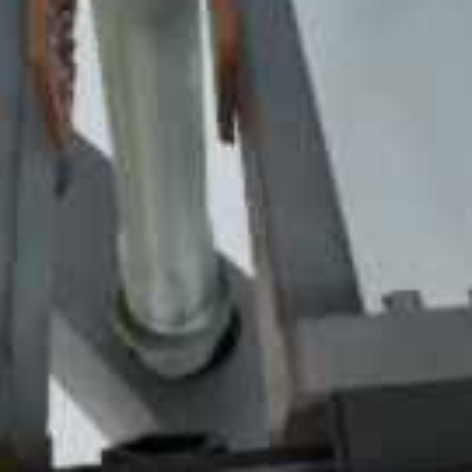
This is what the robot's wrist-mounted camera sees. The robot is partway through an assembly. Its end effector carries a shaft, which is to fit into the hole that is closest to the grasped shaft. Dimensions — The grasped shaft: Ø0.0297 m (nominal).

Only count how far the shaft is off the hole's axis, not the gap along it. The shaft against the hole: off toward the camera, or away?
toward the camera
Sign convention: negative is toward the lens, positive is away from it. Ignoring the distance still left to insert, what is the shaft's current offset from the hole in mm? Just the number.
-5.1
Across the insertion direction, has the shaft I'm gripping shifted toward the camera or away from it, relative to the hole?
It has shifted toward the camera.
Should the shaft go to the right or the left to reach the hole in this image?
The right
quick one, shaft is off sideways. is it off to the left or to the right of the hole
to the left
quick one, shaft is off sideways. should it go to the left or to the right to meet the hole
to the right
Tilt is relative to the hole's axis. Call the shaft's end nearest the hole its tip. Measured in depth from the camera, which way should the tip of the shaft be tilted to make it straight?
Toward the camera
